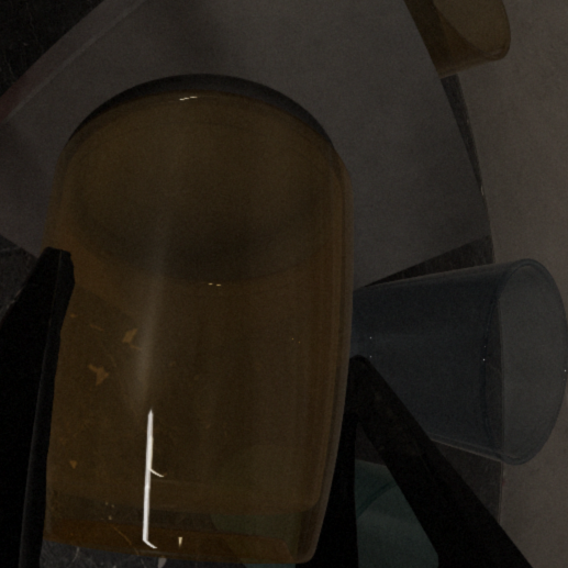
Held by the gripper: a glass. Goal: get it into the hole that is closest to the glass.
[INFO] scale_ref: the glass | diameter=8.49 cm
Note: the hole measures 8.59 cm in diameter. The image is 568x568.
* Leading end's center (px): (202, 206)
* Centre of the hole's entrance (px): (199, 201)
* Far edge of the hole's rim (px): (202, 287)
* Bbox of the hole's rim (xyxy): [55, 74, 340, 287]
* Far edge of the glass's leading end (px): (206, 282)
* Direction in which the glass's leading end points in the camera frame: [0.08, -0.91, 0.41]
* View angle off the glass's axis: 50°
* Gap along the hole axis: 6.7 mm
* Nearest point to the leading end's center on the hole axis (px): (199, 216)
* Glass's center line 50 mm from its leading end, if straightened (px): (208, 361)
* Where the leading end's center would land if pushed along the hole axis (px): (201, 191)
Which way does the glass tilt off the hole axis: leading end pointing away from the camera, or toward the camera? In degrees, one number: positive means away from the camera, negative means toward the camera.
-7
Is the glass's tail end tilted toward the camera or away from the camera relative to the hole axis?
Away
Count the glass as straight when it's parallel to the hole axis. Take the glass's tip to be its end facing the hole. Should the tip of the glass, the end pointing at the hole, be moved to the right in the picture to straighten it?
No
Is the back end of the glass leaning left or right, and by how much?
Left, 6°
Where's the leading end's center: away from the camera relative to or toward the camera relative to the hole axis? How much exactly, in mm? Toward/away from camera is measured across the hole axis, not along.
Toward, 3.8 mm
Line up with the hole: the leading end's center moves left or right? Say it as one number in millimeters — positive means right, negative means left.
-0.7
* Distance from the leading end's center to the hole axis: 3.9 mm
